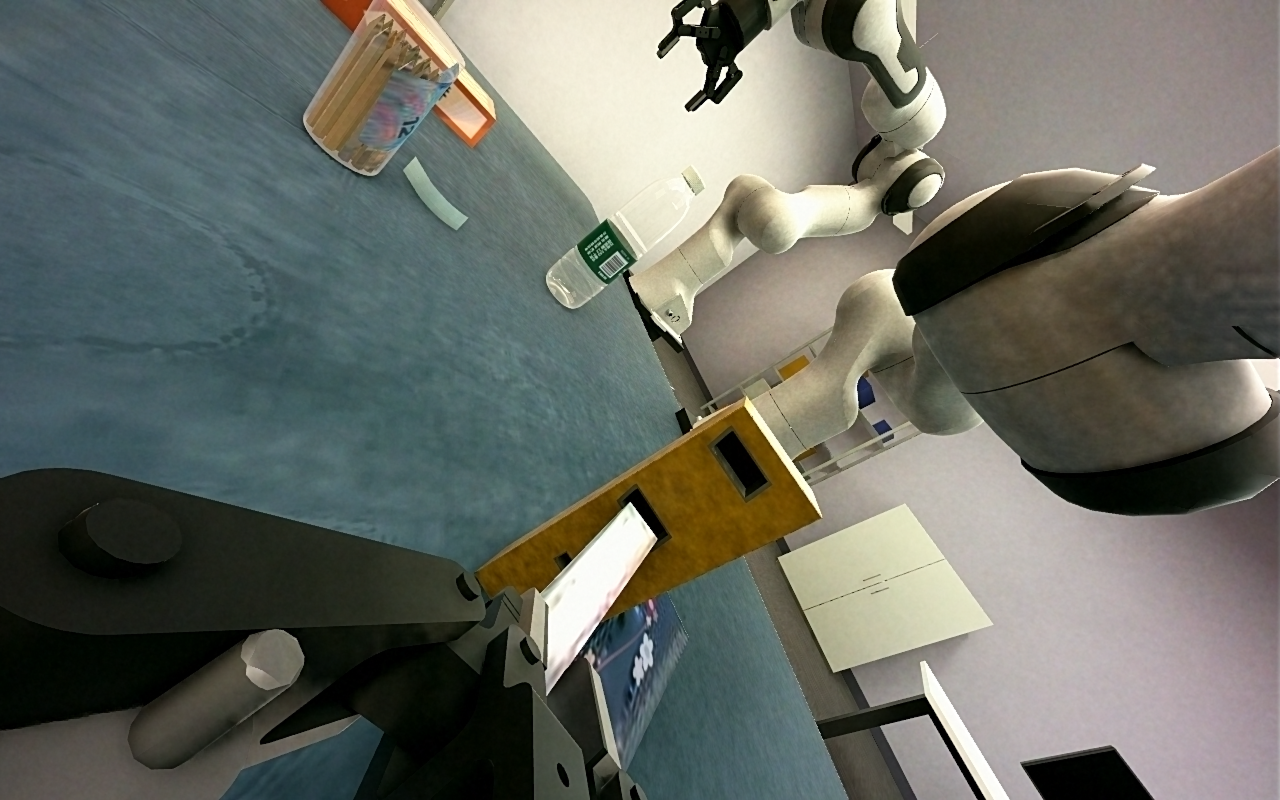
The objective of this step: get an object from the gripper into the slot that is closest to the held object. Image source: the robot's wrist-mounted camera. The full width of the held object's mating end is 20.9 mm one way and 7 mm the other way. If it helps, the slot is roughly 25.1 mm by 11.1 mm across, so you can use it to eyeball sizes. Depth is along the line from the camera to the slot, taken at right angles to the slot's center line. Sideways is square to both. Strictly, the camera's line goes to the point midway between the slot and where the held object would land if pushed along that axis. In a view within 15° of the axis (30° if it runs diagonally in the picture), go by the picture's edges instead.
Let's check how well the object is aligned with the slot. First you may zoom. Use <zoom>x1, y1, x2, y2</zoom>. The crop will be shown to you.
<zoom>530, 420, 770, 660</zoom>
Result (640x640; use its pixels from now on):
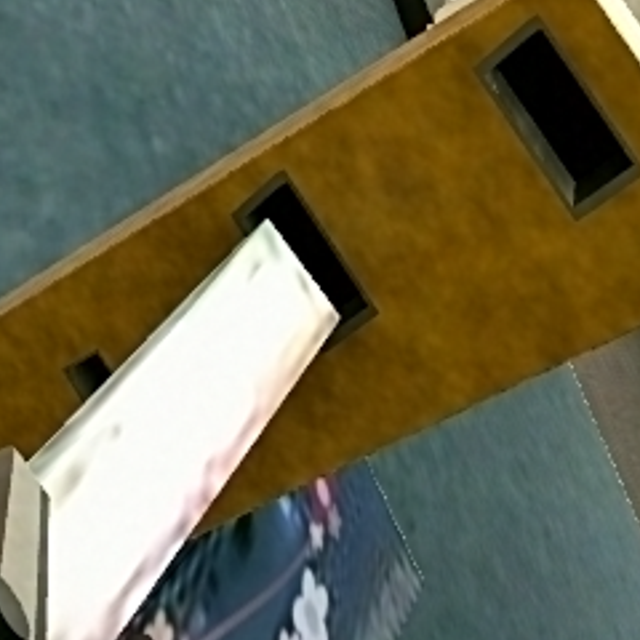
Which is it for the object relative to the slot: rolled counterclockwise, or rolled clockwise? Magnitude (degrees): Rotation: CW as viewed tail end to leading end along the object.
clockwise, 1°
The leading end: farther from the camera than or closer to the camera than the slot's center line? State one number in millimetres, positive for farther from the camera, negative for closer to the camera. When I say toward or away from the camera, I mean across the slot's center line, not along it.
-0.1
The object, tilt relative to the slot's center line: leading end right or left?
right
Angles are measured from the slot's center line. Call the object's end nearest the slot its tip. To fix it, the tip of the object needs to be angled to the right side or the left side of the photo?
It needs to be angled to the left side.
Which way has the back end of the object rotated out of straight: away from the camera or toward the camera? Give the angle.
Away from the camera, 22°
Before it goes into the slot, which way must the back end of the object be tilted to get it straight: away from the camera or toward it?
The back end must be tilted 22° toward the camera.
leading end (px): (292, 273)
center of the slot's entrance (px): (303, 262)
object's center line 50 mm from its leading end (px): (76, 537)
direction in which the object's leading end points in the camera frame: [0.52, -0.39, 0.76]
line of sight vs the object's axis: 53°
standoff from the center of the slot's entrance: 5.1 mm
